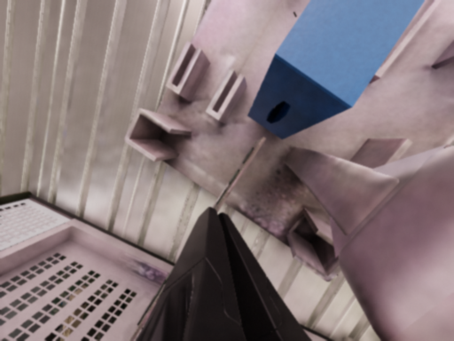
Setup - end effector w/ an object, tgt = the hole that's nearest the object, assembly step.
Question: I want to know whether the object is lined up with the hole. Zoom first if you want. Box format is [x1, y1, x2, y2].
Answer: [150, 50, 330, 230]
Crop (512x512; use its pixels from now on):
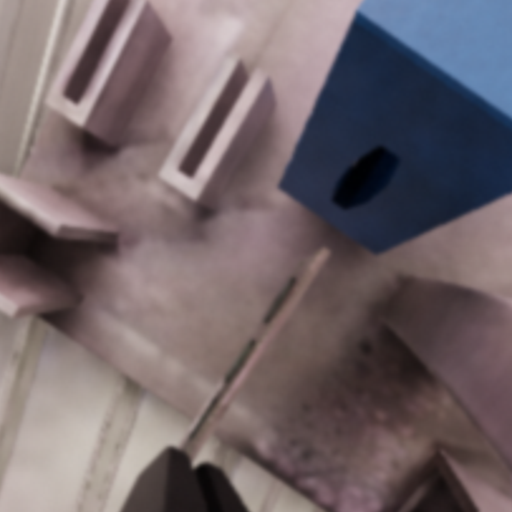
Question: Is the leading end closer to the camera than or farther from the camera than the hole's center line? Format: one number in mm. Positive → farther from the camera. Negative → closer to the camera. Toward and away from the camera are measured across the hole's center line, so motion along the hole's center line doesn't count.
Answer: 0
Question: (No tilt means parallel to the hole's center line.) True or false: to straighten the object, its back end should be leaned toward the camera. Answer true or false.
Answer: true
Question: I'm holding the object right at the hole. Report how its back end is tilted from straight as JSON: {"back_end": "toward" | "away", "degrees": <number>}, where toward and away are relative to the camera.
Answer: {"back_end": "away", "degrees": 3}
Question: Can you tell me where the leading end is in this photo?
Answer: [312, 258]
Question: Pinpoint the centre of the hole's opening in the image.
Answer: [360, 183]
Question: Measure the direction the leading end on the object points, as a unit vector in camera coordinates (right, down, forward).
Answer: [0.54, -0.84, -0.07]
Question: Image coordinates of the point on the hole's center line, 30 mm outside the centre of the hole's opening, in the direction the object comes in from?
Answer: [276, 308]
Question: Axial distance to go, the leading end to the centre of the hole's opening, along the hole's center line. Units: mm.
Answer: 18 mm
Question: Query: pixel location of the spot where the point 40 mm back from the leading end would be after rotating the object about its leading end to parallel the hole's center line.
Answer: [200, 423]
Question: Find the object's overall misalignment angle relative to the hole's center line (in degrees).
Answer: 3 degrees
